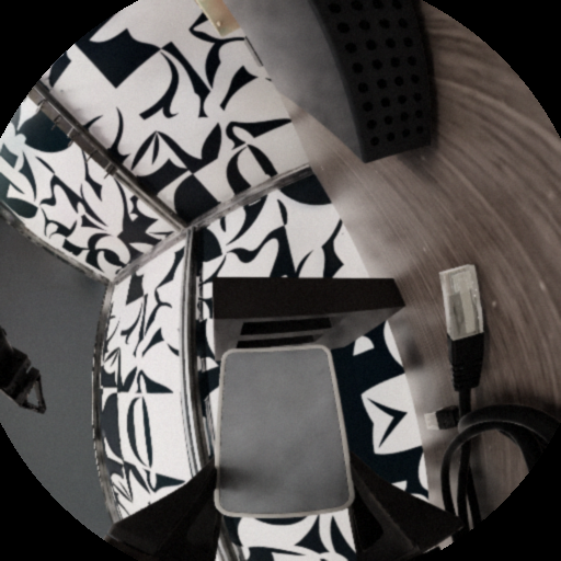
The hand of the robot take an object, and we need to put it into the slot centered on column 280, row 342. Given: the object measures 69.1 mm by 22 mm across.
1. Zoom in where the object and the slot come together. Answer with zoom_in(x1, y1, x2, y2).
zoom_in(130, 231, 460, 561)
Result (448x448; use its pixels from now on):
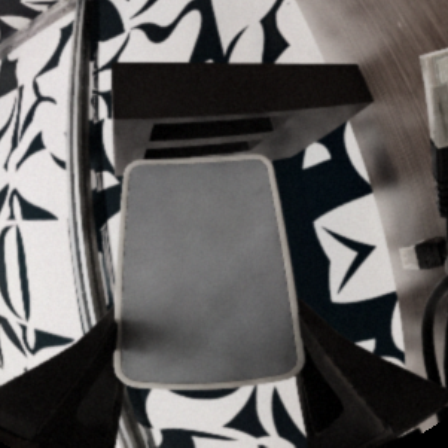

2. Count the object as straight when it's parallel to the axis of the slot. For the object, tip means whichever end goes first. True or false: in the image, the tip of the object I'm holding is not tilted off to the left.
True

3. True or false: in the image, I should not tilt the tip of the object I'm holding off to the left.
False

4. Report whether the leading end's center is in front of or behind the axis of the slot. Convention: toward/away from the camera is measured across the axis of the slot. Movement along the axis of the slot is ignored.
in front

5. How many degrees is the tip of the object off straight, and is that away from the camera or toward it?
15°, away from the camera

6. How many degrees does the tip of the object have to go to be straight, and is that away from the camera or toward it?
15°, toward the camera

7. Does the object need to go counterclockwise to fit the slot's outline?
No

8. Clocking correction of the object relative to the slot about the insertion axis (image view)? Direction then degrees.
CW 15 deg

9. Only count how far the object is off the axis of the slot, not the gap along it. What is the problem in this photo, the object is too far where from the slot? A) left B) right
A

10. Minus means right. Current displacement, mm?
4.7 mm
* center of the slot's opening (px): (204, 150)
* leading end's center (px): (198, 167)
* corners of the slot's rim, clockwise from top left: (146, 148), (265, 138), (250, 150), (142, 160)
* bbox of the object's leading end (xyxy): [132, 152, 263, 178]
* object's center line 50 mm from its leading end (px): (203, 267)
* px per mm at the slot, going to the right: 1.7
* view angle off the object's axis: 63 degrees
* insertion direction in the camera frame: [-0.17, -0.83, 0.52]
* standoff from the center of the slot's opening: 14.5 mm
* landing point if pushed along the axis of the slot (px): (193, 140)
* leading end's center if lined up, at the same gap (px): (208, 174)
